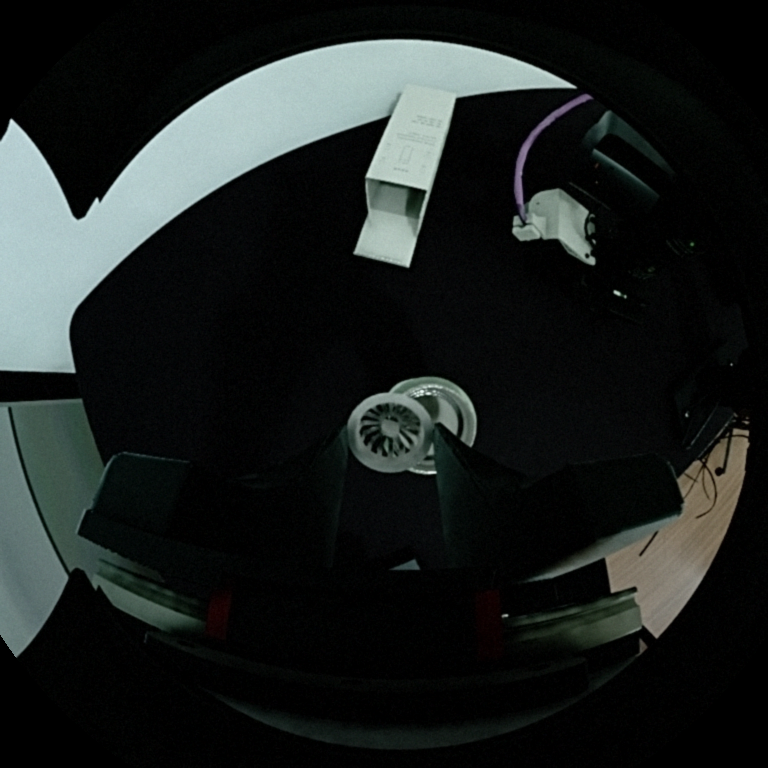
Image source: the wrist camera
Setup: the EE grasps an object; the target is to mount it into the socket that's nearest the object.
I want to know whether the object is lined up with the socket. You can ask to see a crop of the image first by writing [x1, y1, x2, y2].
[260, 300, 530, 570]
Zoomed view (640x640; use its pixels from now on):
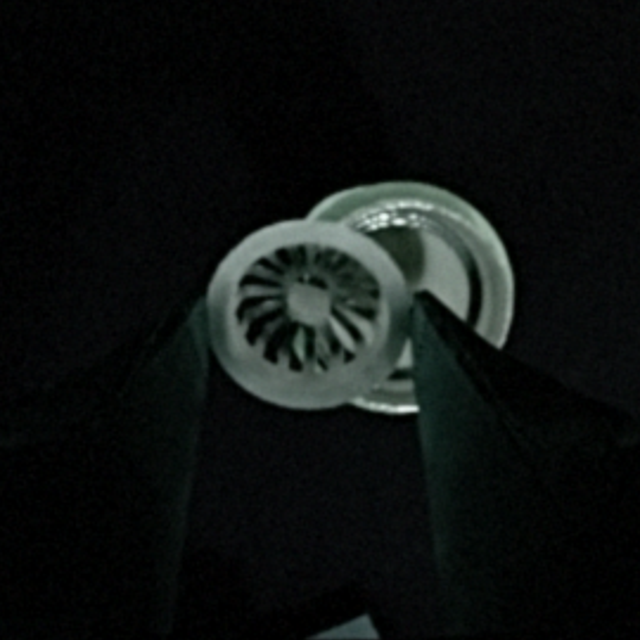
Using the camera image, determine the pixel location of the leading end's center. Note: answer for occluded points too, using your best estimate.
(310, 289)
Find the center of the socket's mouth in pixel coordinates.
(408, 308)
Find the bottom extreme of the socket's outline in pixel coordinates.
(406, 406)
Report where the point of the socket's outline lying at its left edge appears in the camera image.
(306, 309)
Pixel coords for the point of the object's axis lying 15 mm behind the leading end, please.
(308, 317)
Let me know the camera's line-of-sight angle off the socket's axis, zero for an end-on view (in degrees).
11 degrees
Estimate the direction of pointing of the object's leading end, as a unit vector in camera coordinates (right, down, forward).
[0.05, -0.27, 0.96]
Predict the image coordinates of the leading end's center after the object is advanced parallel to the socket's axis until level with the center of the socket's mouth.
(310, 285)
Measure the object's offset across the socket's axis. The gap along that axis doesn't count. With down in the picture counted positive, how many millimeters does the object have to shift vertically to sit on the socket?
6 mm
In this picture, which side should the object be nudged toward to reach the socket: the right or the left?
It should be nudged toward the right.
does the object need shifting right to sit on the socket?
yes
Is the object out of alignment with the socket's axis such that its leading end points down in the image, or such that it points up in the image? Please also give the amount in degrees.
up, 16 degrees
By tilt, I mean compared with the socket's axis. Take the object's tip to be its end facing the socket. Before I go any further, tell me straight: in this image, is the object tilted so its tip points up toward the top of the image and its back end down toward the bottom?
Yes
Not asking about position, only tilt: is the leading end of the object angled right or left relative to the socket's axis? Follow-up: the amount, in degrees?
right, 2 degrees
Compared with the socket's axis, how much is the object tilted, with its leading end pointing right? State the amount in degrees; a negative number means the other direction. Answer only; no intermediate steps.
+2
